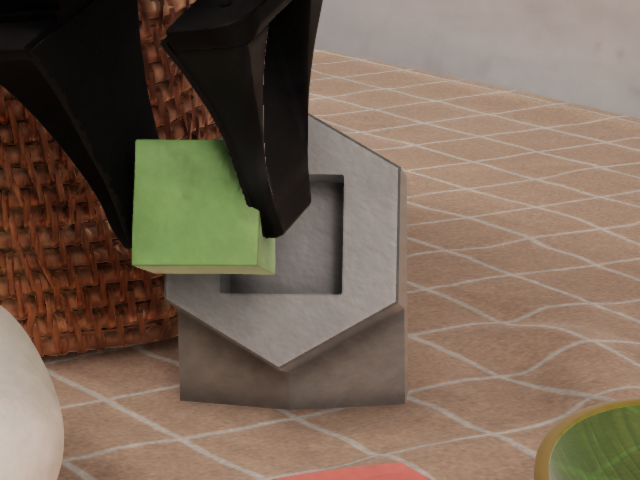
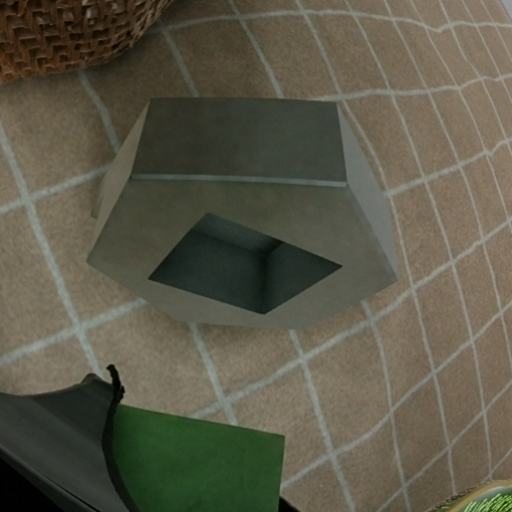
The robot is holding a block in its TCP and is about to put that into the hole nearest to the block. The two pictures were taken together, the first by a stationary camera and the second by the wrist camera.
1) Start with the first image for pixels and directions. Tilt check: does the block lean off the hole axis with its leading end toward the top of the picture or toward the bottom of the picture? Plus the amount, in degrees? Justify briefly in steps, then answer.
Leading end at [215, 214]
30 mm back along its center line: [198, 203]
If it were straight, that would be at [198, 202]
The difference has a component of 0.5 px toward the bottom of the picture
At about 3.7 px/mm, that's 0.5 / 3.7 = 0.1 mm
Its back end leans asin(0.1 / 30) = 0° that way
Answer: 0°
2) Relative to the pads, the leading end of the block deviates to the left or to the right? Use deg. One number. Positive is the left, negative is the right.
22
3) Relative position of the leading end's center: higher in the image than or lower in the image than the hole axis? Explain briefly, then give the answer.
Leading end at [215, 214], hole at [281, 233]
Gap along the axis ≈ 40.0 mm
Pushed straight in, it lands at [236, 229]
Its miss has a component of 5.0 px toward the top of the picture
Scale that way ≈ 3.35 px/mm
Offset = 5.0 / 3.35 = 1.5 mm
Answer: higher
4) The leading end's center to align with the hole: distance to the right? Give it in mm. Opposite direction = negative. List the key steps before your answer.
Leading end at [215, 214], hole at [281, 233]
Gap along the axis ≈ 40.0 mm
Pushed straight in, it lands at [236, 229]
Its miss has a component of 45.3 px to the left
Scale that way ≈ 3.33 px/mm
Offset = 45.3 / 3.33 = 13.6 mm
Answer: 13.6
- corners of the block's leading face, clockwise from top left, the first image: [156, 154], [277, 154], [275, 275], [153, 274]
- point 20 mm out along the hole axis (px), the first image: [272, 226]
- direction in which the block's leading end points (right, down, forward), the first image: [0.11, 0.09, 0.99]
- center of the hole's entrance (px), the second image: [240, 272]
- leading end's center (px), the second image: [166, 424]
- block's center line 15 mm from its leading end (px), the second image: [155, 497]
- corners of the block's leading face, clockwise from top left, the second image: [69, 414], [103, 393], [287, 430], [207, 443]
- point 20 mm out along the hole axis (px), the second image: [233, 349]
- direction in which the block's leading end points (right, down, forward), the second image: [0.15, -0.89, 0.44]
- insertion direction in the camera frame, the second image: [0.15, -0.88, 0.44]
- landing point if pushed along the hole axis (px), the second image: [192, 253]
